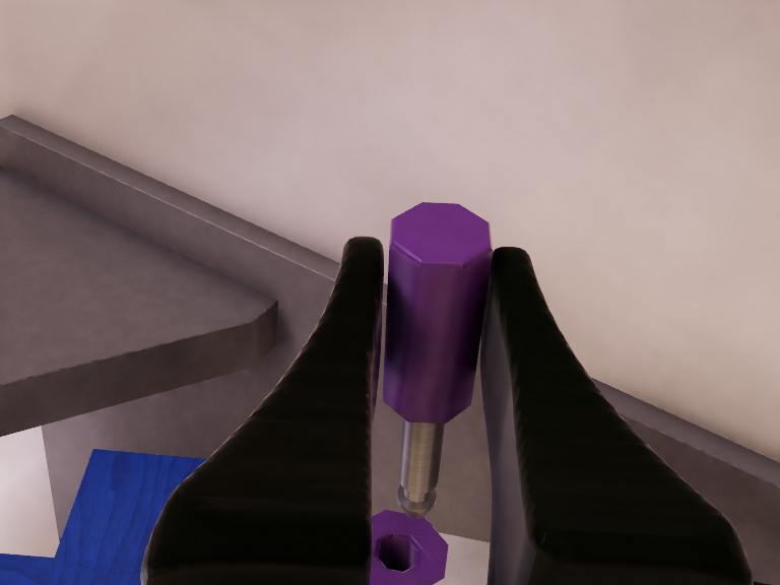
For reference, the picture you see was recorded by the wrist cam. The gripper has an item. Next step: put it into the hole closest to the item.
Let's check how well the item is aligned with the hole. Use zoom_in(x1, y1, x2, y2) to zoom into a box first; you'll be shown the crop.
zoom_in(320, 370, 520, 570)
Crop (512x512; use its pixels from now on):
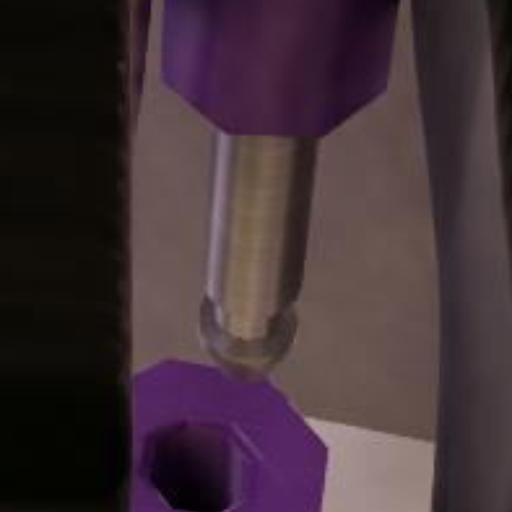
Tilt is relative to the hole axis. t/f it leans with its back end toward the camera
true
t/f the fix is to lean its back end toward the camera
false
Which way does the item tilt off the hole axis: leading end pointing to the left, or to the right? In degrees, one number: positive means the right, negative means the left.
3
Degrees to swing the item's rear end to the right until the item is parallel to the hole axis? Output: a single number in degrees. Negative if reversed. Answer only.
3
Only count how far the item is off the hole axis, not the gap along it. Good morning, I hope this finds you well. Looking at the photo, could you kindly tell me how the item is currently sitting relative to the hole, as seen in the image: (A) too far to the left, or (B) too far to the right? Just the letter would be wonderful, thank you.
B
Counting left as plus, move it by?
2.0 mm
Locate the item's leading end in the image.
(244, 363)
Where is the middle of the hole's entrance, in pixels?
(200, 467)
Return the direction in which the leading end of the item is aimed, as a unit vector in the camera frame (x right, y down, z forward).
[-0.04, 0.74, 0.67]
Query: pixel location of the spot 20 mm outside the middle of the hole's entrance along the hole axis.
(229, 309)
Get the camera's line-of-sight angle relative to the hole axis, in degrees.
39
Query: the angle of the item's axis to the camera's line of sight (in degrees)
35
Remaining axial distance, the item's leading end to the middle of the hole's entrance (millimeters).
14.0 mm
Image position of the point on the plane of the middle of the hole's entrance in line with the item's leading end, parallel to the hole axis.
(223, 471)
